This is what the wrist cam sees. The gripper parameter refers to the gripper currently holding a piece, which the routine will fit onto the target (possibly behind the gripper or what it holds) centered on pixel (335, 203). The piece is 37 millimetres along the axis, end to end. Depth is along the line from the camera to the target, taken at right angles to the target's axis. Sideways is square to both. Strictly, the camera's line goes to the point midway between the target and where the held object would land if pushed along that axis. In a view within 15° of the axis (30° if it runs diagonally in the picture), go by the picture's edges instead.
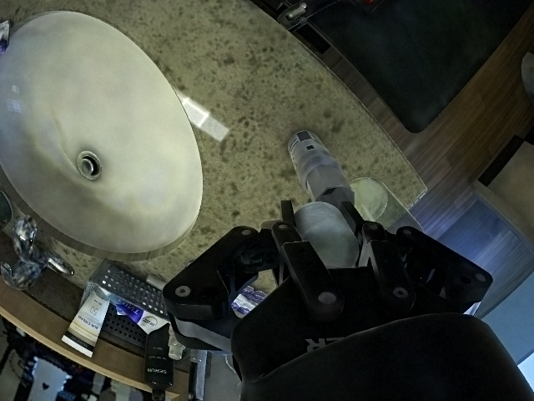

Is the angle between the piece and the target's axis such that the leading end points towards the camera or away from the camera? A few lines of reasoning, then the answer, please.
If it were straight, the piece would be seen about 40° from end-on
It's seen about 27° from end-on
Its rear end leans 40 - 27 = 13° towards the camera, so its leading end points away from the camera
=> Away
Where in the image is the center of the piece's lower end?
(317, 225)
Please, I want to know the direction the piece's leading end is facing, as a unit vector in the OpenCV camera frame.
[0.03, -0.33, 0.94]
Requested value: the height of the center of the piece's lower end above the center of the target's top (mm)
15.7 mm
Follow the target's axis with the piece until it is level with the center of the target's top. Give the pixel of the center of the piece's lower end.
(312, 211)
